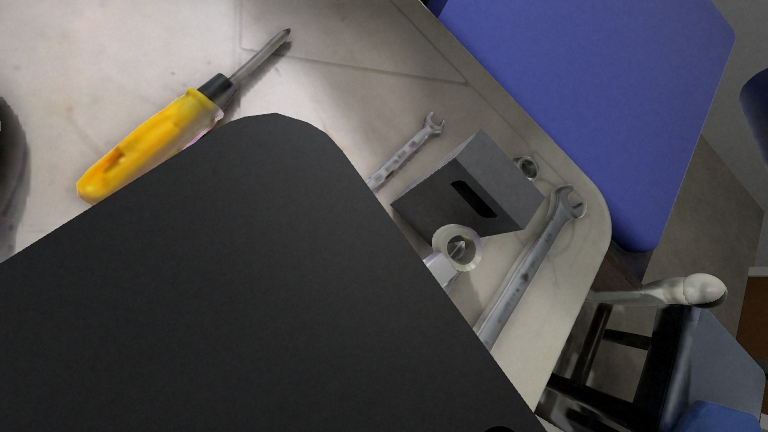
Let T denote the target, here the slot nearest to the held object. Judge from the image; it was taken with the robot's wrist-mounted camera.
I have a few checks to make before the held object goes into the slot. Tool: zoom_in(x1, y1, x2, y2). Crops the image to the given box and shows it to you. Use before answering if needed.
zoom_in(380, 150, 550, 320)
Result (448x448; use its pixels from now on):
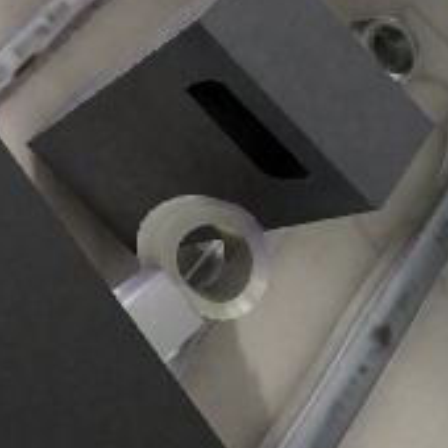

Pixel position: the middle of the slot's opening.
(245, 131)

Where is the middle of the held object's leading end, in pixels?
(249, 220)

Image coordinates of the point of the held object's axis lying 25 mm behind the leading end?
(149, 303)

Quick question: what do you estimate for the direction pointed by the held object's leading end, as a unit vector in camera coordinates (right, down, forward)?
[0.79, -0.58, 0.19]

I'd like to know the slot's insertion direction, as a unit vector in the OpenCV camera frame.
[0.64, -0.68, 0.35]

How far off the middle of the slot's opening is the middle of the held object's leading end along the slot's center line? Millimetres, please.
6.6 mm

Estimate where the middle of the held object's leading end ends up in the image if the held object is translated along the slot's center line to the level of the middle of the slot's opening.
(267, 196)

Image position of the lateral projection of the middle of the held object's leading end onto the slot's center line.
(225, 156)

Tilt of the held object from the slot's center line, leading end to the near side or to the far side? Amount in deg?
near side, 6 degrees

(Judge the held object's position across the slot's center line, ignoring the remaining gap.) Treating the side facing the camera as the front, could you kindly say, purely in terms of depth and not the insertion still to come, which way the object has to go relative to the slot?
Toward the front

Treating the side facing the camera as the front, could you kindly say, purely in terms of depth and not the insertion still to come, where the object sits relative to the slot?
Behind it

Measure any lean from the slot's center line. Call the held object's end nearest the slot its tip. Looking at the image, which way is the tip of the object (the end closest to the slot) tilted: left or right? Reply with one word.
right

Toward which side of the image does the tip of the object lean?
Right
